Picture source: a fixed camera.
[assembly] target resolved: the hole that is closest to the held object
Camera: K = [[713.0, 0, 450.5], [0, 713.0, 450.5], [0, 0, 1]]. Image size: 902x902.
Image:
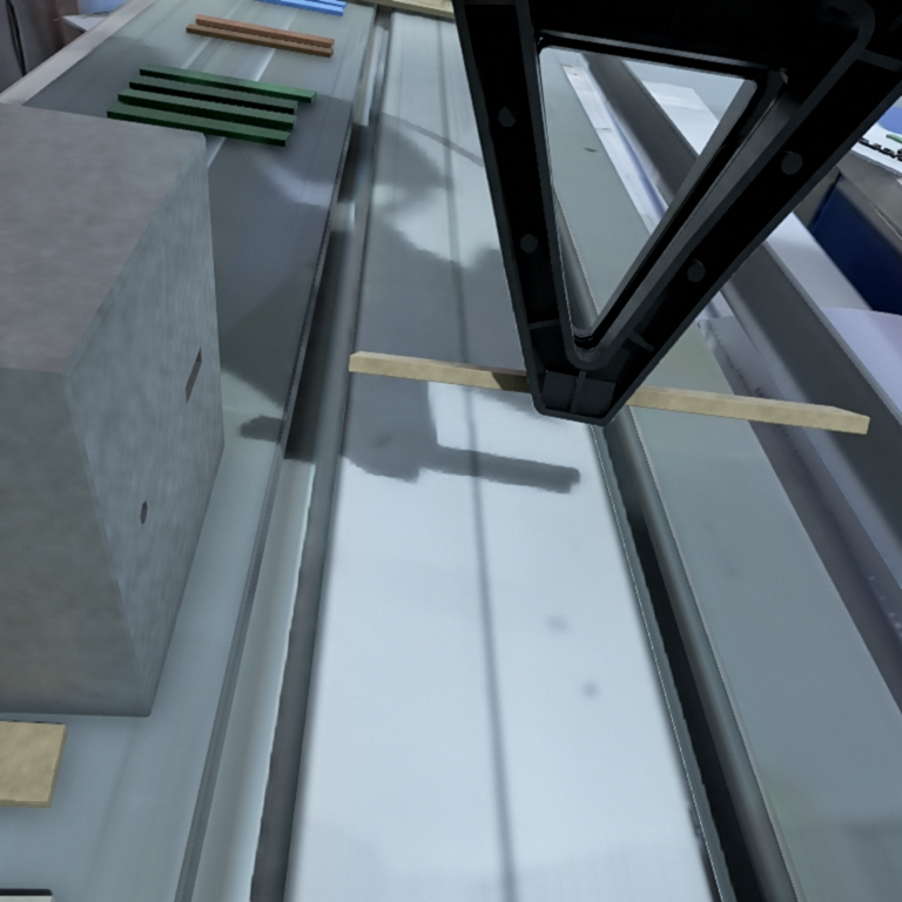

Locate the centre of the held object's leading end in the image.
[352, 360]

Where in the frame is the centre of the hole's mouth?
[193, 374]

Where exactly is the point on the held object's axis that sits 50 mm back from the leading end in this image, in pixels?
[619, 392]

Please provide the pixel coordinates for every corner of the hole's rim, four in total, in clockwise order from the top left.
[200, 347], [201, 362], [187, 403], [185, 387]

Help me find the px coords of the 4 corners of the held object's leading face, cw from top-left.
[345, 354], [359, 351], [358, 366], [344, 371]

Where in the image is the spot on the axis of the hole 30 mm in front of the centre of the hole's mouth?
[354, 391]

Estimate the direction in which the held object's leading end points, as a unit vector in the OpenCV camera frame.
[-0.99, -0.13, 0.08]

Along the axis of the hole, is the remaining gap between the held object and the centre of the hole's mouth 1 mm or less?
no

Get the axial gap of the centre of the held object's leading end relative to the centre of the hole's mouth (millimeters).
29 mm

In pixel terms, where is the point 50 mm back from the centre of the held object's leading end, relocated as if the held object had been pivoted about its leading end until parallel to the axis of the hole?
[605, 388]

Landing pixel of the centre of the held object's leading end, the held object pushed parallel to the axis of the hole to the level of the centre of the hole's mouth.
[192, 343]

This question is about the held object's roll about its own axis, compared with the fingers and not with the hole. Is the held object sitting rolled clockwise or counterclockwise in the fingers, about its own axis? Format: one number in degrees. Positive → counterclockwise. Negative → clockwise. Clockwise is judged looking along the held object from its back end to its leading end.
-14

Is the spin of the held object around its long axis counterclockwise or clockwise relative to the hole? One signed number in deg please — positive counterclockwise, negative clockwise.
-31

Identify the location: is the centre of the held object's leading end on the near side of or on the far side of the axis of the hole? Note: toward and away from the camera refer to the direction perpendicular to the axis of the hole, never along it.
near side

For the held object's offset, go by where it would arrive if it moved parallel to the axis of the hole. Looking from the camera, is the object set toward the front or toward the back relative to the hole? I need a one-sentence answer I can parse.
It is set toward the front.

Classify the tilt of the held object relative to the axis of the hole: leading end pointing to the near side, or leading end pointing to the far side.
far side

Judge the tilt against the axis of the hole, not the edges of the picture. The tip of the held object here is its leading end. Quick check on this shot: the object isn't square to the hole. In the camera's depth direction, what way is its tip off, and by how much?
Away from the camera, 13°

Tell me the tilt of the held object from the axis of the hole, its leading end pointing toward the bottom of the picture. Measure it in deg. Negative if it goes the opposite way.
-1

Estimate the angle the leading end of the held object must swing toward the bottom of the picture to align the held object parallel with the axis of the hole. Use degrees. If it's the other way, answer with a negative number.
1
